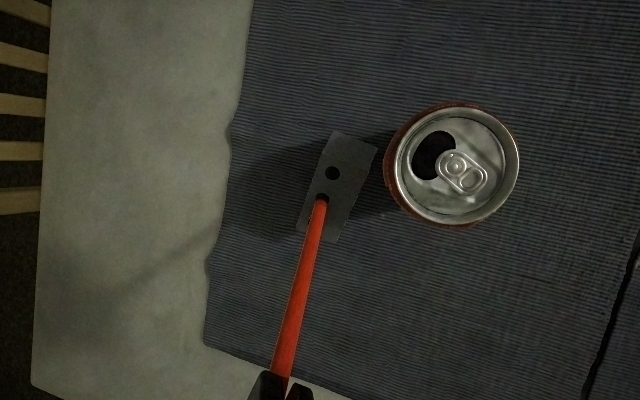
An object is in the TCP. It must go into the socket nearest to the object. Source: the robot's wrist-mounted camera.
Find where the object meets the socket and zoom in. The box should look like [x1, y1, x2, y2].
[290, 160, 390, 260]
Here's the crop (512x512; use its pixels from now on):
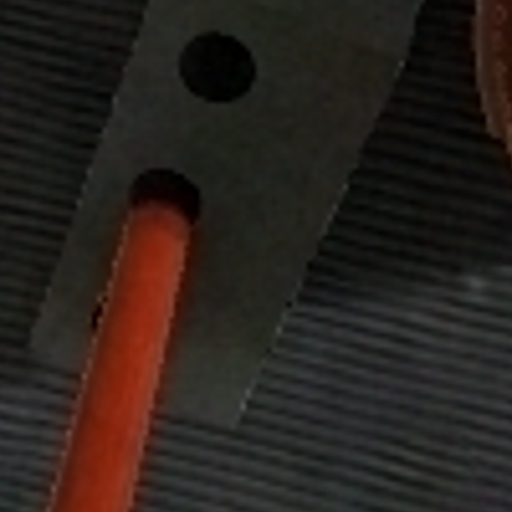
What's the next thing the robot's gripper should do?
Tilt the object's back end 5° left, pivoting on its leading end. Move the object 3 mm away from the camera. Then slide it straight in.
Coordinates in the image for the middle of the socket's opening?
(165, 200)
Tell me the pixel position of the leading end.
(158, 224)
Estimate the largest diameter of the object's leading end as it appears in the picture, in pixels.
64 px
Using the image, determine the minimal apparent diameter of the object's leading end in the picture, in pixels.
51 px
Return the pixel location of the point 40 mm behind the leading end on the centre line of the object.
(106, 440)
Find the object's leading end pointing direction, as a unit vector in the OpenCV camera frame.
[0.14, -0.57, 0.81]
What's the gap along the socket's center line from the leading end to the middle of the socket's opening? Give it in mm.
10 mm
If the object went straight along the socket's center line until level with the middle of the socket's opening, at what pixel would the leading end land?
(175, 185)
